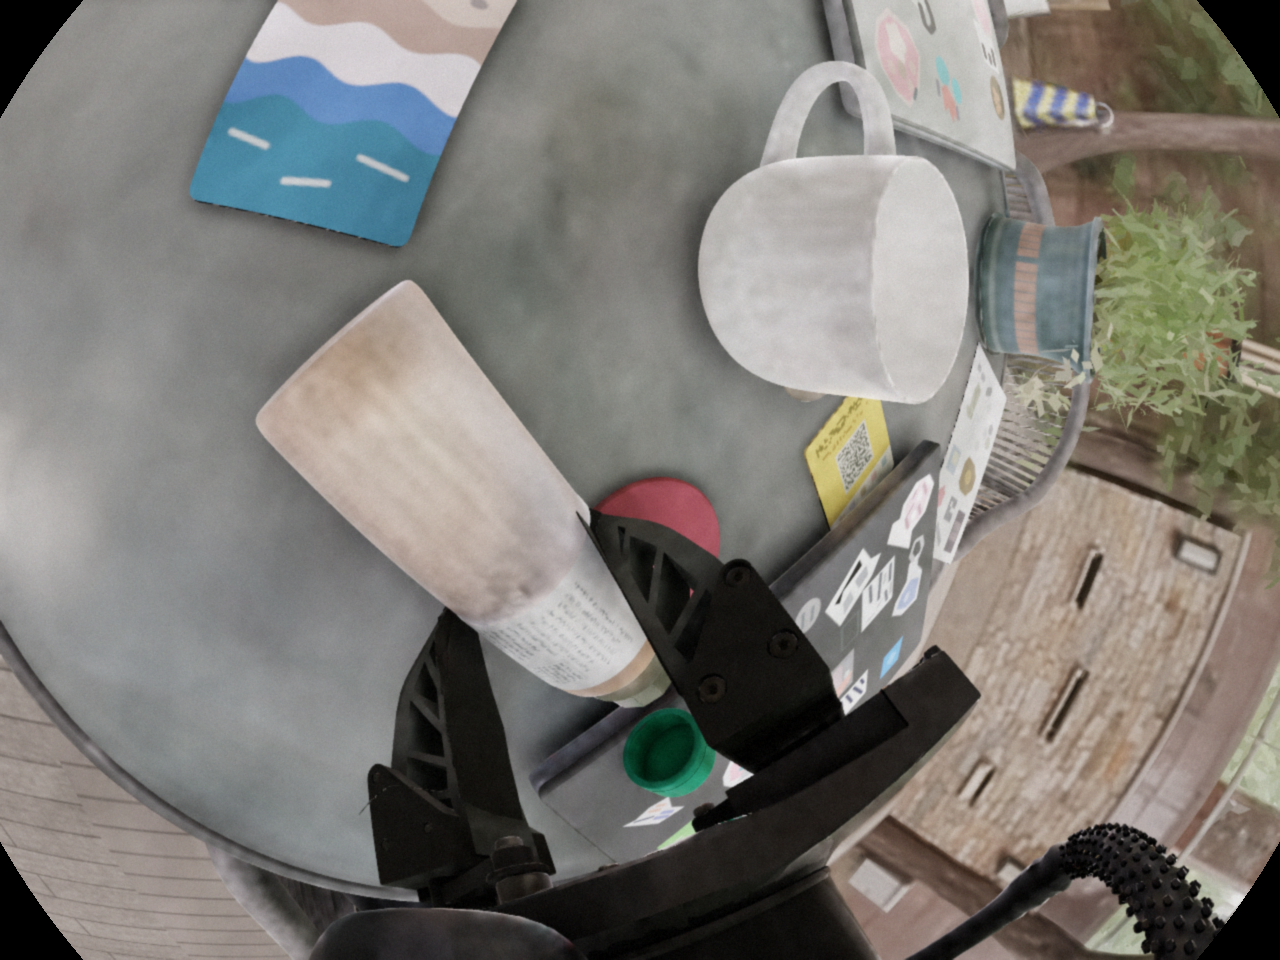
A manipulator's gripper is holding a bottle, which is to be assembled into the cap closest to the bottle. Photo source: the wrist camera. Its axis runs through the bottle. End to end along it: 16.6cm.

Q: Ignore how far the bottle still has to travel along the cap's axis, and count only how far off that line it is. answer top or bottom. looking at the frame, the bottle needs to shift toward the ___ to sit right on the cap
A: bottom
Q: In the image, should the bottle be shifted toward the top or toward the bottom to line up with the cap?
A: Toward the bottom
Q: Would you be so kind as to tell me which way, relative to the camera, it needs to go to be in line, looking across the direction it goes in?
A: Toward the camera
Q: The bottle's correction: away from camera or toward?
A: Toward the camera.
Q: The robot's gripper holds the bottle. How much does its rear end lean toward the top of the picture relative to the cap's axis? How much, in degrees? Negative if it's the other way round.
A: -1
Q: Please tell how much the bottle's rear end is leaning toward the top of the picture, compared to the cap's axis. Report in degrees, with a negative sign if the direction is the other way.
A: -1
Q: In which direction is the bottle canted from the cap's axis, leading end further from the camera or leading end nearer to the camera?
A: Further
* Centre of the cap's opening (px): (660, 747)
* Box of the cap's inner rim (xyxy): [628, 714, 694, 781]
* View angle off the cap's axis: 38 degrees
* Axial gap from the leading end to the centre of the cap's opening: 34.3 mm
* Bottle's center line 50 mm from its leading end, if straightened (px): (566, 602)
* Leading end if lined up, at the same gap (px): (617, 716)
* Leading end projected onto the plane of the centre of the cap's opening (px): (677, 704)
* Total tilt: 7 degrees
